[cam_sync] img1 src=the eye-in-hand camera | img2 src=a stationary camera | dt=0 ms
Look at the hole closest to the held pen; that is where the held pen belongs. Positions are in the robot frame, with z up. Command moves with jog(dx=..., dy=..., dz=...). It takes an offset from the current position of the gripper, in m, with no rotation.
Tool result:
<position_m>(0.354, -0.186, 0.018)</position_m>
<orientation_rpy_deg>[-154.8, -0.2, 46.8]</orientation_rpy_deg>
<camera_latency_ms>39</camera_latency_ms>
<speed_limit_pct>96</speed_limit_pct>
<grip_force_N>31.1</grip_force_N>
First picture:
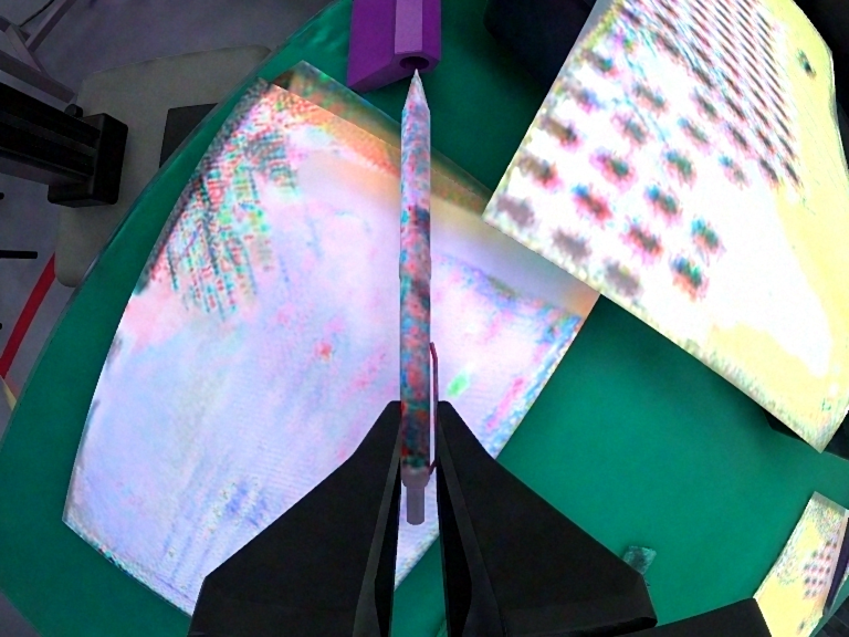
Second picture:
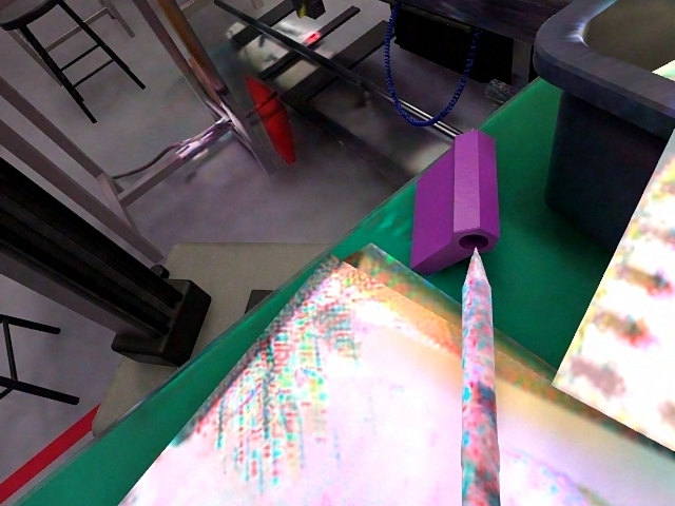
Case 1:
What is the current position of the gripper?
(0.354, -0.186, 0.018)
